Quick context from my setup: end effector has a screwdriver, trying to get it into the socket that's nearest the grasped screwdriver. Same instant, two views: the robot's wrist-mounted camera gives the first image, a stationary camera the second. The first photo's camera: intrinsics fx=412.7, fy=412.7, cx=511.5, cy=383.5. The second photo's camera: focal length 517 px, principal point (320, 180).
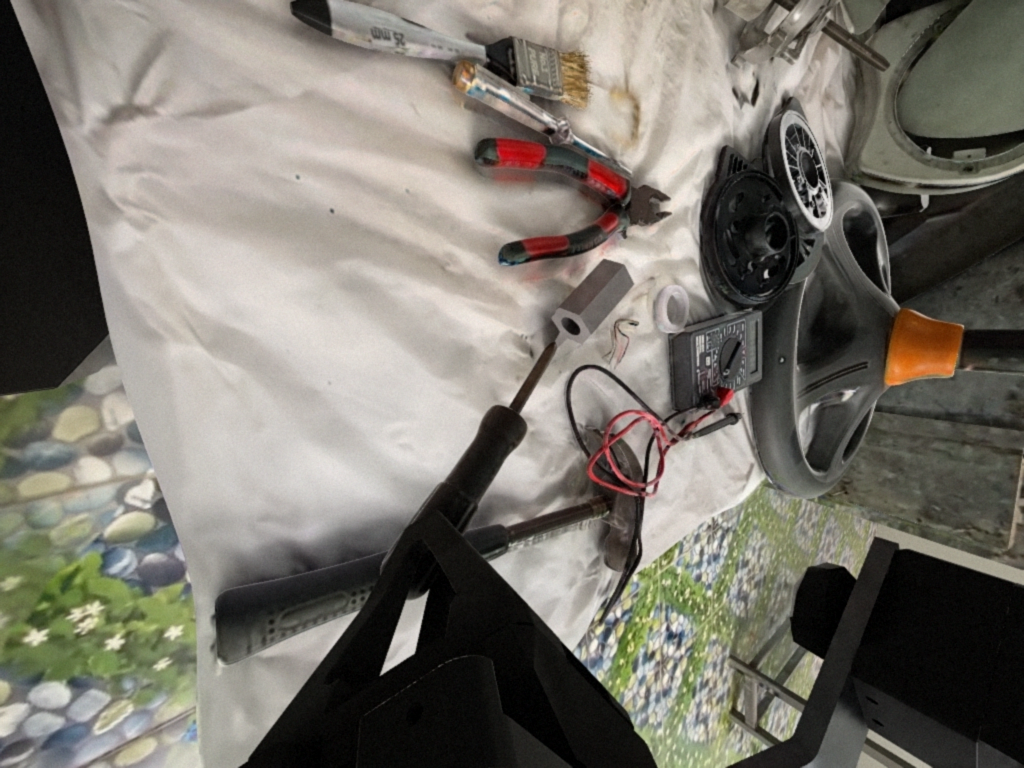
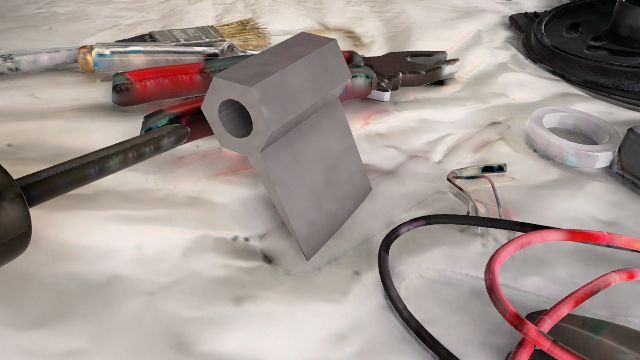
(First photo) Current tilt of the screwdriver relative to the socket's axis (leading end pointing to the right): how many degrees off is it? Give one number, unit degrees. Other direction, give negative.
-7

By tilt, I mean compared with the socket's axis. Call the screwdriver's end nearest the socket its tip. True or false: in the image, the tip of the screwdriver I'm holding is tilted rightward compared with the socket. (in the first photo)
False

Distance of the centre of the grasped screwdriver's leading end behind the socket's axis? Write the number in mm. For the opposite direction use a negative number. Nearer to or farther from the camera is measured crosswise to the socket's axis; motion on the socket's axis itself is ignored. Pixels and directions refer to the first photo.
-3.8

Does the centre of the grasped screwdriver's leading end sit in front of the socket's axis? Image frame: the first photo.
Yes

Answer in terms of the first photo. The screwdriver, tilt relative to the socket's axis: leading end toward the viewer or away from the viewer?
Away

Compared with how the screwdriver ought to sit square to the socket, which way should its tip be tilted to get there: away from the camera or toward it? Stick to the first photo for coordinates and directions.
Toward it

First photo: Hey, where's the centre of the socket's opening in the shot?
(570, 326)

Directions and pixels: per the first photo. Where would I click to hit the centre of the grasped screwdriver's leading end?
(555, 342)

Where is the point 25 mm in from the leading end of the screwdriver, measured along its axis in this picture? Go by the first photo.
(533, 376)

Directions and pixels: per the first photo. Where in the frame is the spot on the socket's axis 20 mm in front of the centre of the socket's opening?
(549, 350)

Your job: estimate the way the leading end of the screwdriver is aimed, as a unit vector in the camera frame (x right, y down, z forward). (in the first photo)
[0.48, -0.72, 0.49]

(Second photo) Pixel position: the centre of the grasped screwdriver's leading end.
(188, 130)

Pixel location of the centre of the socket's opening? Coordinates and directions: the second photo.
(235, 119)

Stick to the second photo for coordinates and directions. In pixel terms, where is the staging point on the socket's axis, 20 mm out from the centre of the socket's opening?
(184, 149)

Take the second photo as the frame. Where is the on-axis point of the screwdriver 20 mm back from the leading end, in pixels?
(128, 153)

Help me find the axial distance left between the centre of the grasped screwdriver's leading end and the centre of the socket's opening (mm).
15.9

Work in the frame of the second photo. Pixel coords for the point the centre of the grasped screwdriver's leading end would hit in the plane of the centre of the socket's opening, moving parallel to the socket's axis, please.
(228, 106)

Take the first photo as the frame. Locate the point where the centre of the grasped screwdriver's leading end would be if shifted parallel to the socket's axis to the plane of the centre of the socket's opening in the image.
(572, 322)

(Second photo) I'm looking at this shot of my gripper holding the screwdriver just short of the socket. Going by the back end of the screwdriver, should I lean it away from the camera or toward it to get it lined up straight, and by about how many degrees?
Away from the camera, 9°

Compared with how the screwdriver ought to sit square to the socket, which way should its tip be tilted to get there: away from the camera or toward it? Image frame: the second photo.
Toward it

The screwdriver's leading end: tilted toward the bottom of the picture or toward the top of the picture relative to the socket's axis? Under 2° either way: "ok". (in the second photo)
Down

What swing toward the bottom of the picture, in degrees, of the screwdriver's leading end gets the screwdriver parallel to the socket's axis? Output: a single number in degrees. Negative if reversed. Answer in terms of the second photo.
-6
